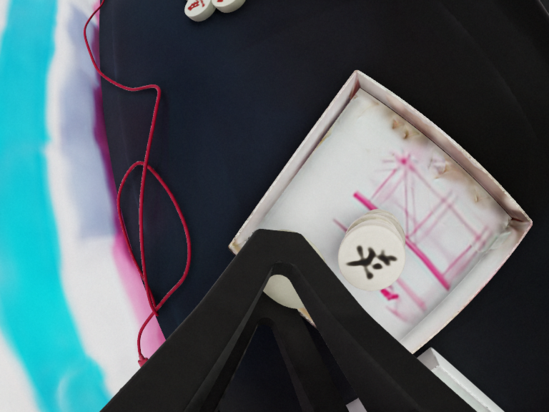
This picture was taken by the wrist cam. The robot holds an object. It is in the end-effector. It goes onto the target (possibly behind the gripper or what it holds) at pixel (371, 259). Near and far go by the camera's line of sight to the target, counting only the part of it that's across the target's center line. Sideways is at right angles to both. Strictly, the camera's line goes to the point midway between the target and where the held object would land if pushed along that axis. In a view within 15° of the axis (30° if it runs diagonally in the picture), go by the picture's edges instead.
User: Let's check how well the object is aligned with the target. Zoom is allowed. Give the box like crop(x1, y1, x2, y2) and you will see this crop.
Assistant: crop(150, 72, 490, 412)
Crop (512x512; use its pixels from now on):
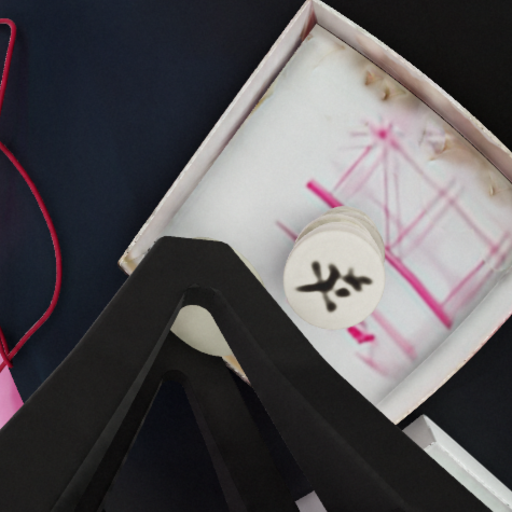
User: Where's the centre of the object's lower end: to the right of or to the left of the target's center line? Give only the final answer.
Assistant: Left
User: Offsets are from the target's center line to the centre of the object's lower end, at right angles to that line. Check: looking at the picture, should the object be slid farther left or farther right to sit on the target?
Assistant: Farther right
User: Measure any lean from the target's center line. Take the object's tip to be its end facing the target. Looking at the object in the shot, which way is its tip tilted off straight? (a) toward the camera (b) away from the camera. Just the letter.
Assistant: a
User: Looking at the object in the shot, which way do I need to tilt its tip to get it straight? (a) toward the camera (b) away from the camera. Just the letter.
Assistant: b
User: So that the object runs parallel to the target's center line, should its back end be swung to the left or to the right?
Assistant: Right
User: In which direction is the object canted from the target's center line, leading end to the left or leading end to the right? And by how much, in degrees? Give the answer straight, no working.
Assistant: Right, 7°
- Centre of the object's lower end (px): [219, 285]
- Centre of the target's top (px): [334, 282]
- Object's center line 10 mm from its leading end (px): [193, 310]
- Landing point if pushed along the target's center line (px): [234, 270]
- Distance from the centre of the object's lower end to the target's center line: 25.8 mm
